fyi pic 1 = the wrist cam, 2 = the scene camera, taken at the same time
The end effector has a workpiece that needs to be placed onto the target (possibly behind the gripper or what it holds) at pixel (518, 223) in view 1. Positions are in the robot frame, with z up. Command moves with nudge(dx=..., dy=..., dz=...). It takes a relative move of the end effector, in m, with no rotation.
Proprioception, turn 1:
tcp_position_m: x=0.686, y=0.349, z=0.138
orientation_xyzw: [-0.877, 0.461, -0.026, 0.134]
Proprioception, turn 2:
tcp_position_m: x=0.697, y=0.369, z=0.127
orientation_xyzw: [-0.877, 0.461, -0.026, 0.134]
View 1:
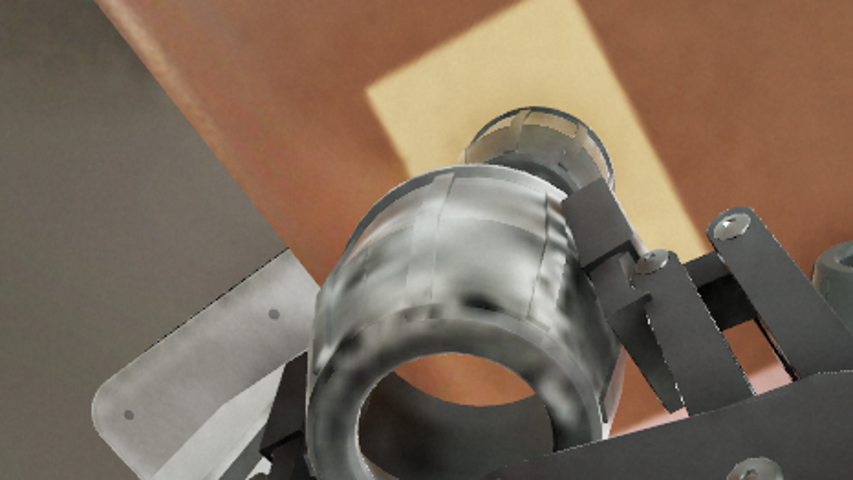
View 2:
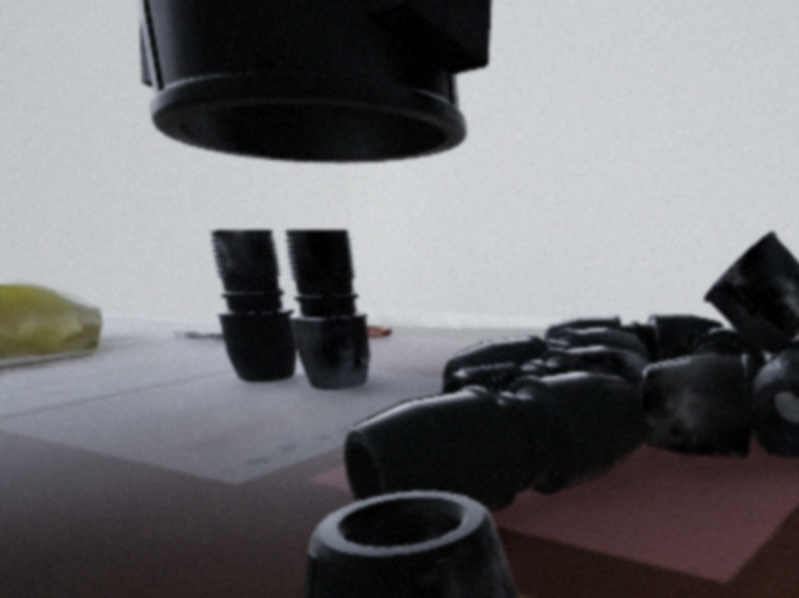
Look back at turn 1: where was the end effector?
x=0.686, y=0.349, z=0.138
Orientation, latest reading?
[-0.877, 0.461, -0.026, 0.134]
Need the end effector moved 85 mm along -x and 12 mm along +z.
nudge(dx=-0.085, dy=0.000, dz=0.012)
